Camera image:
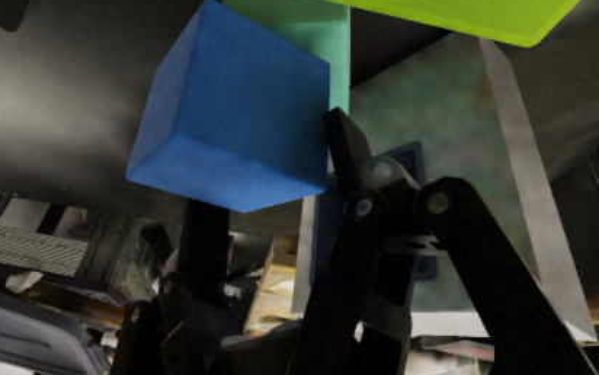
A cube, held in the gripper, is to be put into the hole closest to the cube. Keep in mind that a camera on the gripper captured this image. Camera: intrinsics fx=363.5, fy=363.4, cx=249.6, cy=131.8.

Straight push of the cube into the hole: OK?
Not yet. Tilt the cube's tail end 9 degrees toward the top of the picture, pivoting on its leading end. Turn it 6 degrees anticlockwise, as seen from its tail end. Move the cube 11 mm toward the bottom of the picture. Then push it straight in.
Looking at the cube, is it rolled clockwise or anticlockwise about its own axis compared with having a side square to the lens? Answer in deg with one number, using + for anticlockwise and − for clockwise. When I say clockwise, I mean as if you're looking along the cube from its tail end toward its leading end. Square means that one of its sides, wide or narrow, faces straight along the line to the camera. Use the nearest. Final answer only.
+28
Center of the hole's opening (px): [362, 216]
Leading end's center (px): [285, 143]
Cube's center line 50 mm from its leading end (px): [179, 102]
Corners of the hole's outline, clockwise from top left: [320, 181], [416, 146], [427, 271], [312, 282]
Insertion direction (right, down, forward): [0.78, 0.47, 0.41]
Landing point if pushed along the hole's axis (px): [373, 197]
